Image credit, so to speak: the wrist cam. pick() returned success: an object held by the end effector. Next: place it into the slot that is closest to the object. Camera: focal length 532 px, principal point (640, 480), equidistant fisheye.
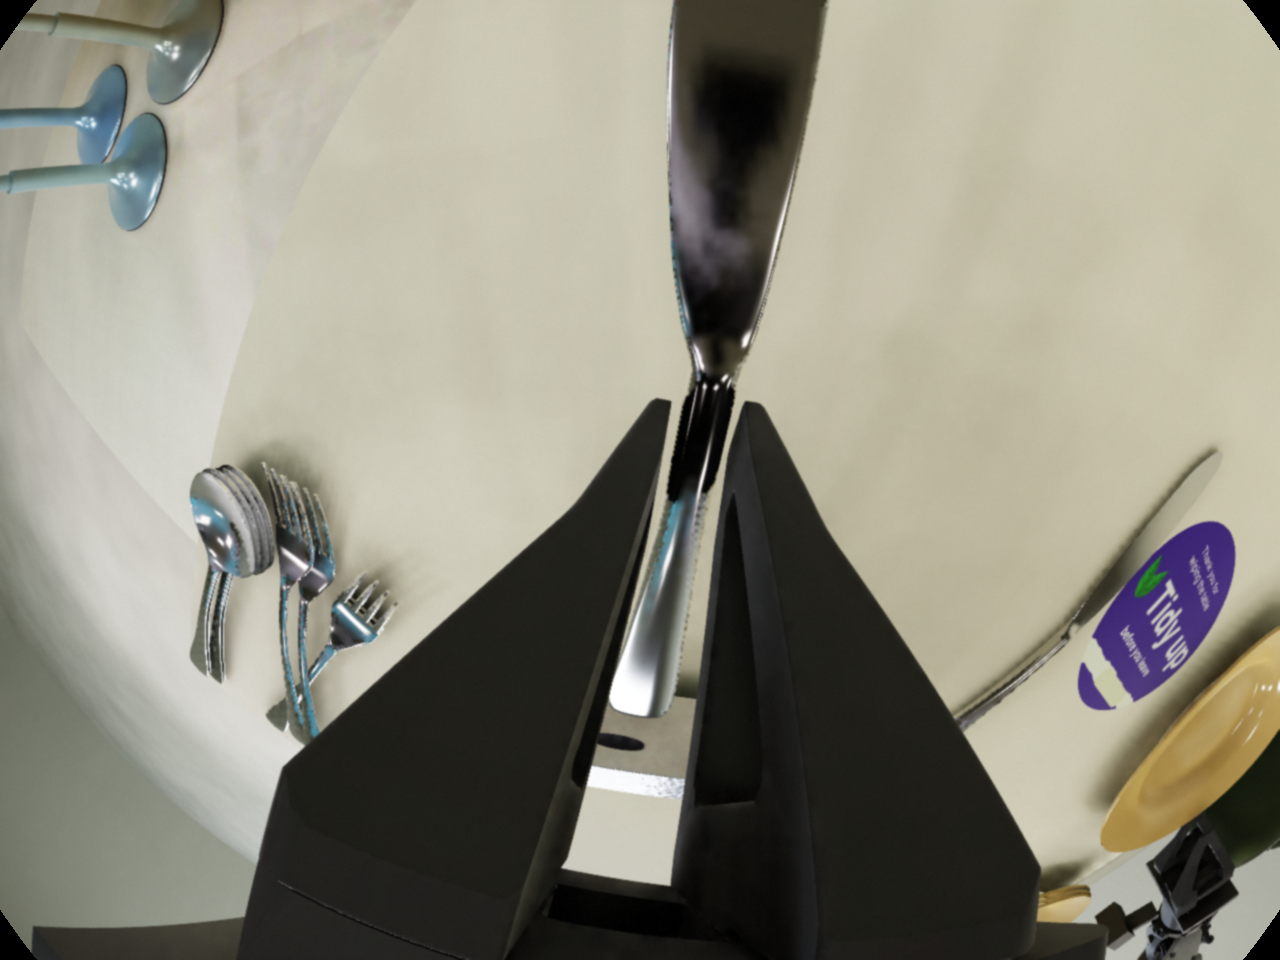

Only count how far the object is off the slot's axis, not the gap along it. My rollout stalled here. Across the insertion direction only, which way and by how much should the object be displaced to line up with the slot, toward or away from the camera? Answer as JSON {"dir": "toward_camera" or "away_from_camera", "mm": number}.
{"dir": "away_from_camera", "mm": 3.1}
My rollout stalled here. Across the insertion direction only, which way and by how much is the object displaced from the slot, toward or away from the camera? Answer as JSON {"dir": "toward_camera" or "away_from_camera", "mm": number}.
{"dir": "toward_camera", "mm": 3.1}
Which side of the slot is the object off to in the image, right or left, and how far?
Right, 4.0 mm
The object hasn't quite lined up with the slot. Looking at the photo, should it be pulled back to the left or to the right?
It should be pulled back to the left.
